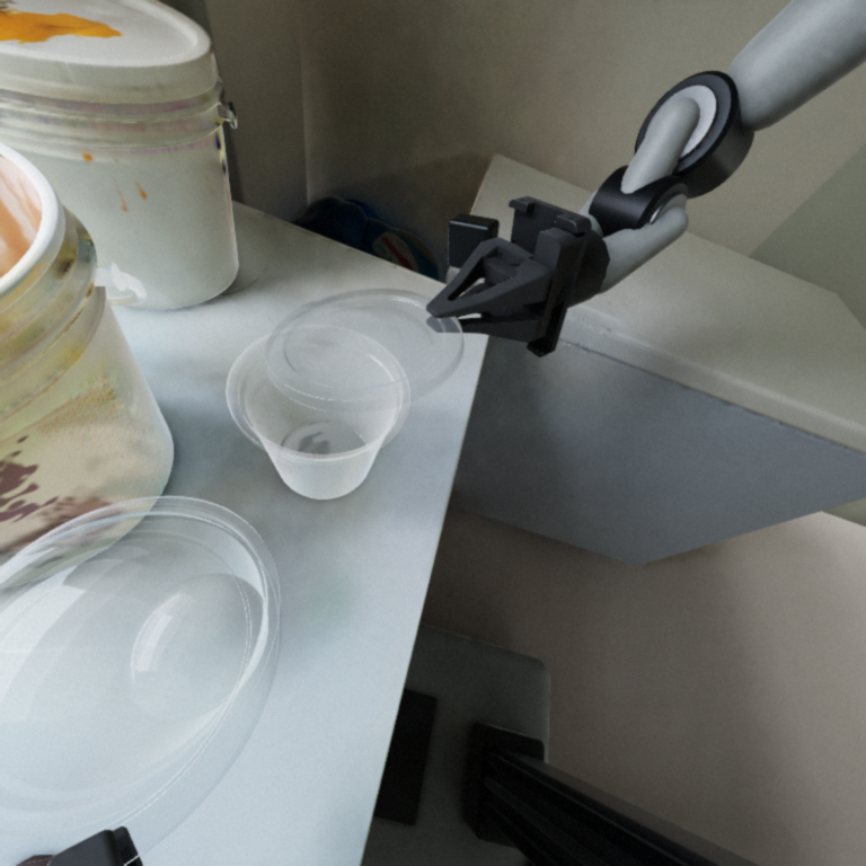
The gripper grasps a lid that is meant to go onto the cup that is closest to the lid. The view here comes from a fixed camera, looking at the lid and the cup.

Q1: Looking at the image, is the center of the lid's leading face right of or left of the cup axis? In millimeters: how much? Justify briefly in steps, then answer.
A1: Leading end at (367, 343), cup at (325, 384)
Gap along the axis ≈ 29.6 mm
Pushed straight on, it lands at (363, 374)
Its miss has a component of 38.0 px right
Scale that way ≈ 1.47 px/mm
Offset = 38.0 / 1.47 = 25.9 mm
Answer: Right, 25.9 mm

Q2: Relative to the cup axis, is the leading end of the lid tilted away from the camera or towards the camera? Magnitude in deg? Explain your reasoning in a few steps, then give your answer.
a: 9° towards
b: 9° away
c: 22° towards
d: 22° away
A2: Leading end at (367, 343)
10 mm back along its center line: (365, 330)
If it were straight, that would be at (369, 332)
The difference has a component of 1.8 px away from the camera
At about 1.1 px/mm, that's 1.8 / 1.1 = 1.6 mm
Its back end leans asin(1.6 / 10) = 9° that way, so its leading end points towards the camera
Answer: a

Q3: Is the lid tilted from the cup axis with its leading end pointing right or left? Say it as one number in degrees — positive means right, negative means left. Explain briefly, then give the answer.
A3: Leading end at (367, 343)
10 mm back along its center line: (365, 330)
If it were straight, that would be at (369, 332)
The difference has a component of 3.9 px left
At about 1.62 px/mm, that's 3.9 / 1.62 = 2.4 mm
Its back end leans asin(2.4 / 10) = 14° that way, so its leading end points right
Answer: 14

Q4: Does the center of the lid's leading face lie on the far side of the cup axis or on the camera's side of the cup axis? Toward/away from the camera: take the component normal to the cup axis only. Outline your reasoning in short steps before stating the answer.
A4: Leading end at (367, 343), cup at (325, 384)
Gap along the axis ≈ 29.6 mm
Pushed straight on, it lands at (363, 374)
Its miss has a component of 13.9 px away from the camera
Scale that way ≈ 1.09 px/mm
Offset = 13.9 / 1.09 = 12.8 mm
Answer: Far side

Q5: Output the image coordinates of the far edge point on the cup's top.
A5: (331, 324)

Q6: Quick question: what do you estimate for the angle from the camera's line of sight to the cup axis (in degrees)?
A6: 39°

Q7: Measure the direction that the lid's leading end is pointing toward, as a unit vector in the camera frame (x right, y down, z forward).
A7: [0.01, 0.66, 0.75]
